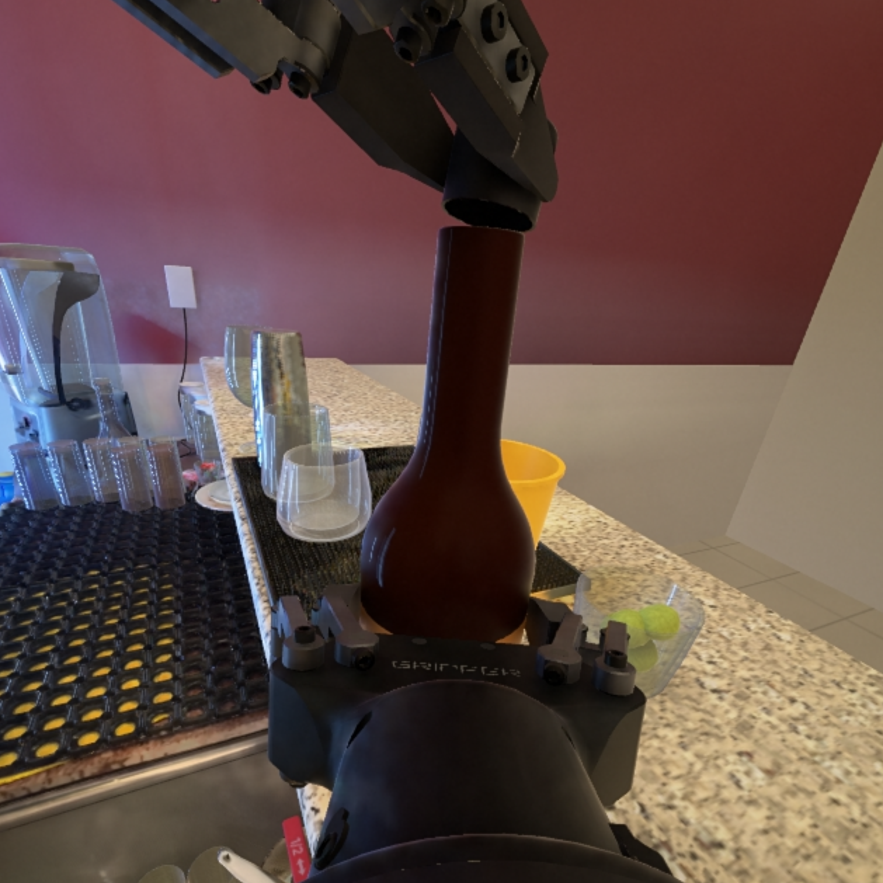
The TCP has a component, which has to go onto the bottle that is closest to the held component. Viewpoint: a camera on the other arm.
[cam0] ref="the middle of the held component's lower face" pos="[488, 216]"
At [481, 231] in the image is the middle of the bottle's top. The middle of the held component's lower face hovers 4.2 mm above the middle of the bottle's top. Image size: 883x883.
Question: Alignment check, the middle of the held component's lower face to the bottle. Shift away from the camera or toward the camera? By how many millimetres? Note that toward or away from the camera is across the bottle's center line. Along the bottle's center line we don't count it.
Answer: Hard to tell from this view: probably between 16.0 mm toward and 1.0 mm away. A closer look or another angle would help.

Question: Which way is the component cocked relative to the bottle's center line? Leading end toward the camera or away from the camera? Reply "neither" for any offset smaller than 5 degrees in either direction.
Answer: Toward

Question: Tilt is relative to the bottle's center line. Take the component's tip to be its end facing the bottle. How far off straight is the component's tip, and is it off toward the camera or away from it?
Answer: 8°, toward the camera

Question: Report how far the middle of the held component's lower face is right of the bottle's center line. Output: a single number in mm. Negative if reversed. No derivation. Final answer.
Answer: +1.7

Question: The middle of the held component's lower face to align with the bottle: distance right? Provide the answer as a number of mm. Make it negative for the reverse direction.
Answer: -1.7

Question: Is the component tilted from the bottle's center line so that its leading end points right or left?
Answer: Left

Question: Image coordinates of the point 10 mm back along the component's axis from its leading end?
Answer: [496, 180]

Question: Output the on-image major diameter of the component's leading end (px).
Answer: 97 px

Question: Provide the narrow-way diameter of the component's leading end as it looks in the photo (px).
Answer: 29 px

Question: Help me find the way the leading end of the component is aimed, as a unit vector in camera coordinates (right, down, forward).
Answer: [-0.21, 0.92, 0.33]

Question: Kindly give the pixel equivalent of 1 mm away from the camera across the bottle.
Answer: 0.3

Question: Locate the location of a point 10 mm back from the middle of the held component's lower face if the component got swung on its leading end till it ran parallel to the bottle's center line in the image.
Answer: [492, 178]

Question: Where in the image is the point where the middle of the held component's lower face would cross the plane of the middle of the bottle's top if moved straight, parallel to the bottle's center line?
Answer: [486, 232]

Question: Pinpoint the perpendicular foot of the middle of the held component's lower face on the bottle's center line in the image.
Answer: [483, 215]
